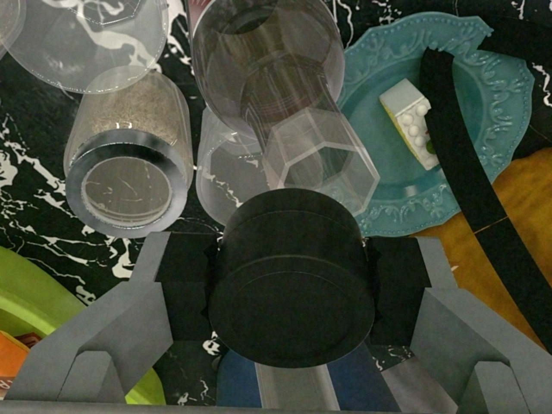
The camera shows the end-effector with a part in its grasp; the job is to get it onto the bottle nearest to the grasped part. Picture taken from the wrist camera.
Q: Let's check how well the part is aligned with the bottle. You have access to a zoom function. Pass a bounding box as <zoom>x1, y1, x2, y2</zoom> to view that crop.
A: <zoom>120, 84, 450, 414</zoom>
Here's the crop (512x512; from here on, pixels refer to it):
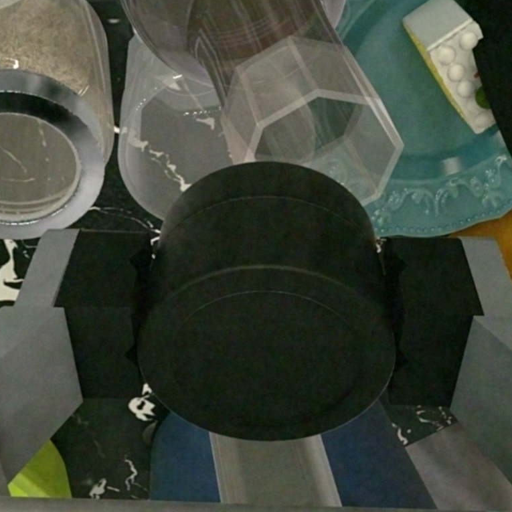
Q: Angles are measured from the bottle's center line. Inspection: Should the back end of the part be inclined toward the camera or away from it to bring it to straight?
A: The back end should be inclined 6.1° away from the camera.
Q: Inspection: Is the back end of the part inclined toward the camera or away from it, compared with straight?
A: The back end is inclined 6.1° toward the camera.
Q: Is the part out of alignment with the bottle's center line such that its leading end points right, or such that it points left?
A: Right
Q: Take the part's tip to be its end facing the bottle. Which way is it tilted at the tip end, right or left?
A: right
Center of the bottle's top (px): (321, 162)
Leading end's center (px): (266, 249)
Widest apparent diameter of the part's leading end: 215 px
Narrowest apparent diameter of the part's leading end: 166 px
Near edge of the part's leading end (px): (232, 163)
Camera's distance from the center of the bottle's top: 12.9 cm
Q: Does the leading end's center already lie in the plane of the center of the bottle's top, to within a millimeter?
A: No
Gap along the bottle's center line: 16.7 mm
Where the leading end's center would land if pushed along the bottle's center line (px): (247, 185)
